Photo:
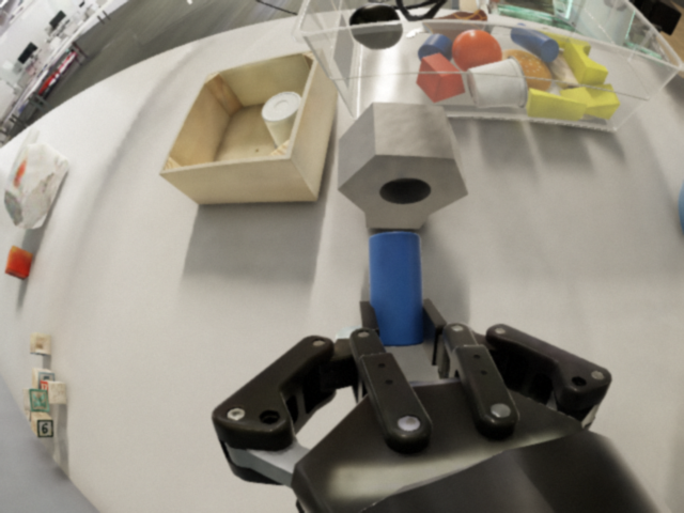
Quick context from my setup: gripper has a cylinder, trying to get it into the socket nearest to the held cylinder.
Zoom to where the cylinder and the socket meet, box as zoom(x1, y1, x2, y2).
zoom(250, 110, 500, 360)
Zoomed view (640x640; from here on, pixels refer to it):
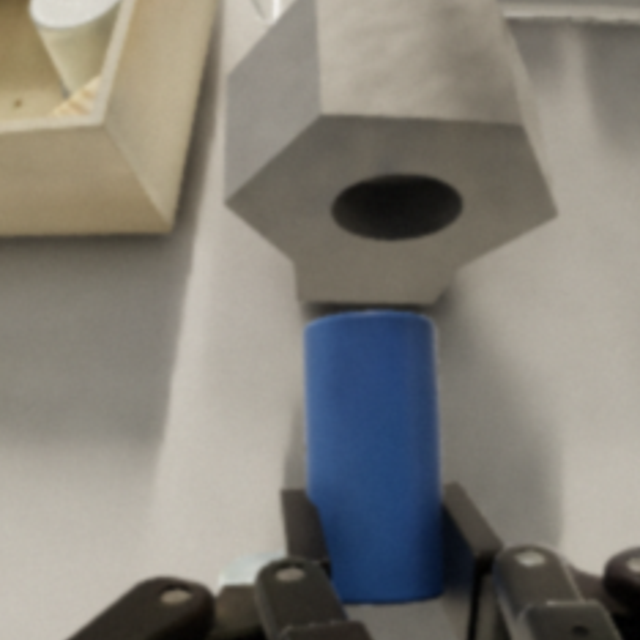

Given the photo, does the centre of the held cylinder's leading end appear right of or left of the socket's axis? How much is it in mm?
Left, 7.9 mm

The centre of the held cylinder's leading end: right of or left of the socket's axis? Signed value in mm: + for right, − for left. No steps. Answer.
-7.9

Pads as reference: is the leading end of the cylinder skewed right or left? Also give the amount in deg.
Right, 0.9°

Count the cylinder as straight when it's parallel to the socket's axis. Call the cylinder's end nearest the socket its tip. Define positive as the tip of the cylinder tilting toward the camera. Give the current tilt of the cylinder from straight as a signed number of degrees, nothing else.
8.8

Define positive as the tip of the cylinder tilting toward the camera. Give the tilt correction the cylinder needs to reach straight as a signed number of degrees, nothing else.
-8.8

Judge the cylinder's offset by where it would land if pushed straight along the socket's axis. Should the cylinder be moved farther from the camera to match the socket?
Yes
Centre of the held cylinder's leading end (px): (369, 325)
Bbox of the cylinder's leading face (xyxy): [302, 309, 435, 339]
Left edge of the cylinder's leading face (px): (302, 328)
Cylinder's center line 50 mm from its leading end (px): (375, 561)
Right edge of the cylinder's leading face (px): (435, 322)
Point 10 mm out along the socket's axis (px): (400, 247)
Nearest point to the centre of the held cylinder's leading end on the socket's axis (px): (405, 327)
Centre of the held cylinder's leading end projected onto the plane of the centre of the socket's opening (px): (363, 207)
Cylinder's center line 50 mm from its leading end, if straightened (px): (374, 561)
